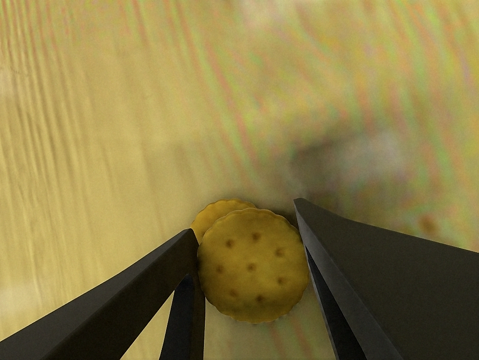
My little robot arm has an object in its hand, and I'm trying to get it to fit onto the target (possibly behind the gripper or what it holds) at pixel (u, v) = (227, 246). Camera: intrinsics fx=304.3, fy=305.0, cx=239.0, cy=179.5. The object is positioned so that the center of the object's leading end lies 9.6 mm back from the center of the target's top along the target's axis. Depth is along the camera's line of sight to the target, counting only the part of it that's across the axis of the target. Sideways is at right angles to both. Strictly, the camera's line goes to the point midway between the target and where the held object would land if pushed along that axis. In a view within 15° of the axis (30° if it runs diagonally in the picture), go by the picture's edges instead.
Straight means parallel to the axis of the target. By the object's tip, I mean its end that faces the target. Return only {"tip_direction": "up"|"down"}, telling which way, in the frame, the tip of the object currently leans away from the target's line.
{"tip_direction": "up"}
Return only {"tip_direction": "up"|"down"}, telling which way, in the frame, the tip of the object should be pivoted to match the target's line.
{"tip_direction": "down"}
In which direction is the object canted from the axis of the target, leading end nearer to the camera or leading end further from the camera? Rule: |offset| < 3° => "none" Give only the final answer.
further
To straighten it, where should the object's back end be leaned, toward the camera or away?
It should be leaned away from the camera.
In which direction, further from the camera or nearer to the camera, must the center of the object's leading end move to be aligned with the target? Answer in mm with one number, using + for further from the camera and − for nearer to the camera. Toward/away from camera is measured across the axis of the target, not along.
9.4
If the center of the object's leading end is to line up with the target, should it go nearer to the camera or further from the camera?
further
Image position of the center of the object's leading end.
(253, 262)
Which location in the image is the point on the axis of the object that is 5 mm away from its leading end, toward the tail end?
(252, 267)
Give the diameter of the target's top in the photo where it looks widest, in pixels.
96
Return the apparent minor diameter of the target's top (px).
87
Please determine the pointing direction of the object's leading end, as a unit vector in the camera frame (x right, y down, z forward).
[0.09, -0.03, 1.00]
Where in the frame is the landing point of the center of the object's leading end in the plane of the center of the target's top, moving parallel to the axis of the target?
(261, 256)
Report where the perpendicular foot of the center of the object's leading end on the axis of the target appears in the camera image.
(216, 251)
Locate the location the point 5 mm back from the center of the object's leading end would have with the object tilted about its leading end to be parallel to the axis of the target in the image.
(248, 265)
